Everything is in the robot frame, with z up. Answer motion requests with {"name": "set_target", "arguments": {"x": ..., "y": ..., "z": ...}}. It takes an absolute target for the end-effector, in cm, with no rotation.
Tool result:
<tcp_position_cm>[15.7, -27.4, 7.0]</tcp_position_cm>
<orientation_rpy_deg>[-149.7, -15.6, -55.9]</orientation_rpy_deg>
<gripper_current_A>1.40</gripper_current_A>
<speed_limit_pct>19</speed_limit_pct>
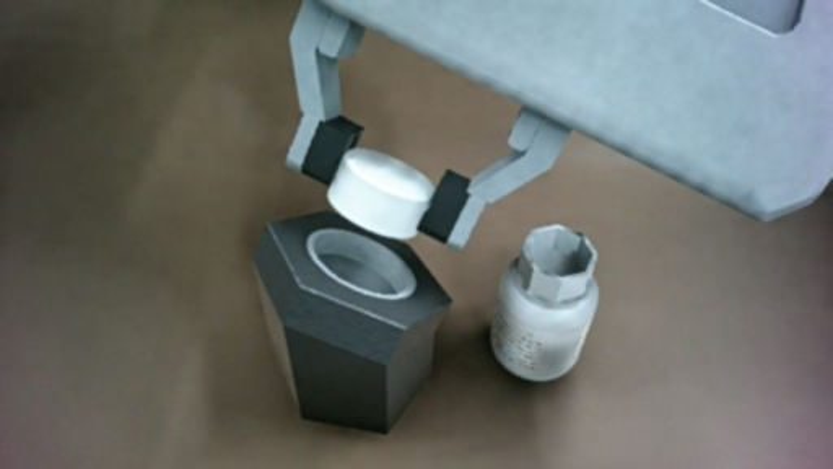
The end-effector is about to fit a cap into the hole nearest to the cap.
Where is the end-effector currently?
[15.7, -27.4, 7.0]
